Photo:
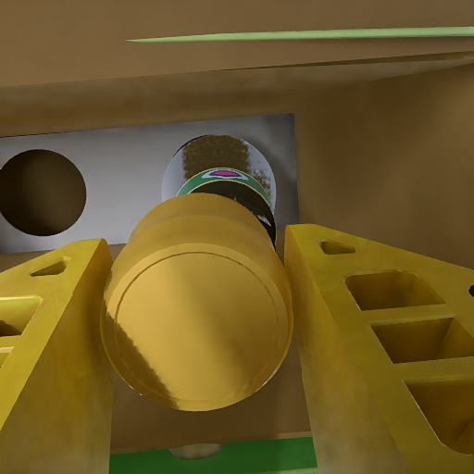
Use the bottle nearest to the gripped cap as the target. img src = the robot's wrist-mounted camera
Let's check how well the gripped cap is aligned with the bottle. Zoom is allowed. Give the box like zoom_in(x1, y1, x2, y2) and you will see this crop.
zoom_in(90, 170, 340, 420)
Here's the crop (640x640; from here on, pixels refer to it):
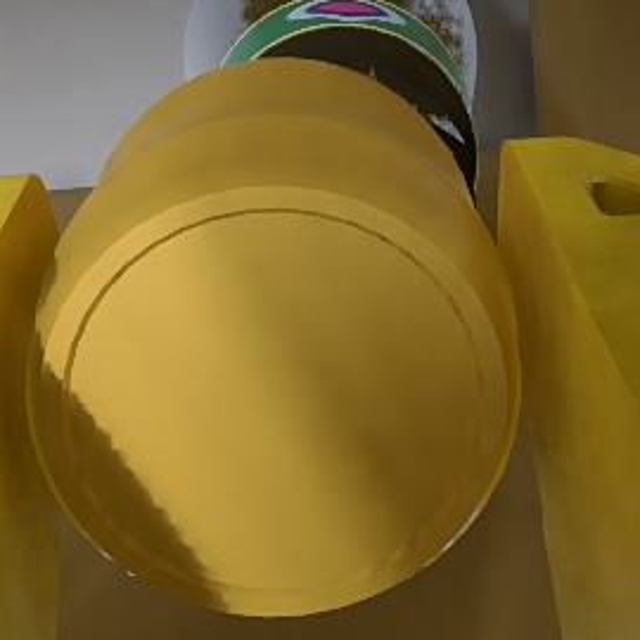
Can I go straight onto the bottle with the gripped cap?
No. Tilt the gripped cap's tail end 3.2° toward the top of the picture, pivoting on its leading end. Move the gripped cap 6.5 mm right and 2.6 mm toward the bottom of the picture. Then guide it straight on.
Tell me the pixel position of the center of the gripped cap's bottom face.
[283, 245]
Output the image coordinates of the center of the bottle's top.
[350, 218]
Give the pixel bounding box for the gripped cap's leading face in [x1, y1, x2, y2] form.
[91, 56, 473, 419]
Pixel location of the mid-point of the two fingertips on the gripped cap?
[271, 205]
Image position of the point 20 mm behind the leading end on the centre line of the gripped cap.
[279, 329]
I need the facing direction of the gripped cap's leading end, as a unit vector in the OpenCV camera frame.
[-0.05, -0.25, 0.97]
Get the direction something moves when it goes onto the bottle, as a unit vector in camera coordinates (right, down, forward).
[-0.05, -0.20, 0.98]
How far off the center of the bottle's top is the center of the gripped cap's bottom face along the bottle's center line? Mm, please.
Hard to tell when looking along the axis: roughly 16 to 31 mm. A side view would help.
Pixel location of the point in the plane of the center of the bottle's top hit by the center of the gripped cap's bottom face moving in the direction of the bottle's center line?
[288, 195]
